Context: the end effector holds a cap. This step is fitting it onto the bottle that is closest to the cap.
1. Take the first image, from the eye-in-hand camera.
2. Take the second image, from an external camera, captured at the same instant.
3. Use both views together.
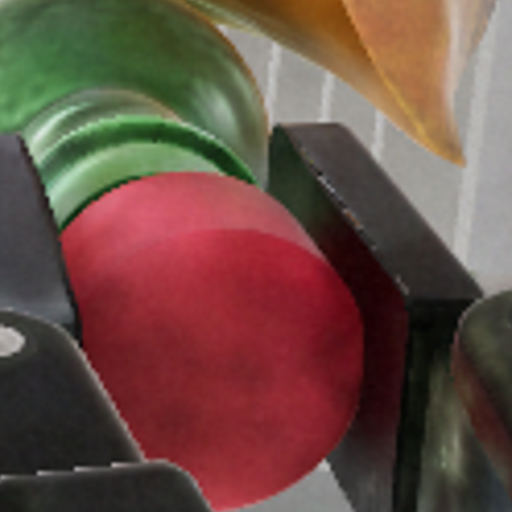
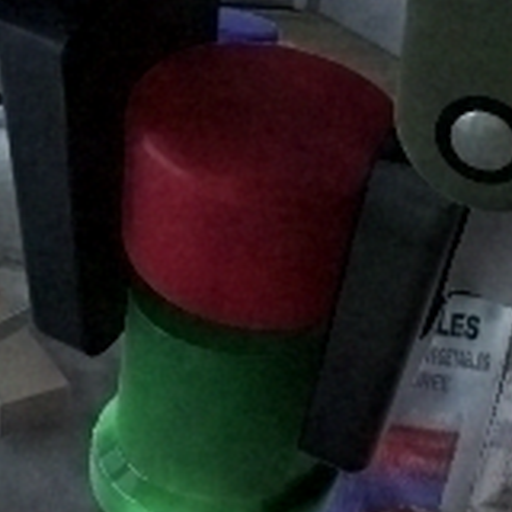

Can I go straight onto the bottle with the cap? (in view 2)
No. Tilt the cap's rear end 14° further from the camera, pivoting on its leading end. Then slide it straight on.
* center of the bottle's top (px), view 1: (163, 294)
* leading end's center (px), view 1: (175, 305)
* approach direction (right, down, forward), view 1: [0.05, -0.07, 1.00]
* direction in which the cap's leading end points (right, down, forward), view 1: [-0.07, -0.28, 0.96]
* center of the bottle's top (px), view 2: (246, 289)
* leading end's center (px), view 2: (259, 234)
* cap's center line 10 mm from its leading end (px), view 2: (275, 150)
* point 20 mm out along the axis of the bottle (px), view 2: (276, 95)
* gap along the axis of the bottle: 6 mm
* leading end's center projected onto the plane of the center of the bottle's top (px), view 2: (250, 289)
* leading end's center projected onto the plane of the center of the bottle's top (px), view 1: (167, 290)

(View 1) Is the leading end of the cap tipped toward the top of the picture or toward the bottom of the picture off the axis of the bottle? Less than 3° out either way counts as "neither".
up

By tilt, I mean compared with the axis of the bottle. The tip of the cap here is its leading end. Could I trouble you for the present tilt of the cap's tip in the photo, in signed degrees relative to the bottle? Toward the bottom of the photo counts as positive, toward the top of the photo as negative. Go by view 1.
-12°
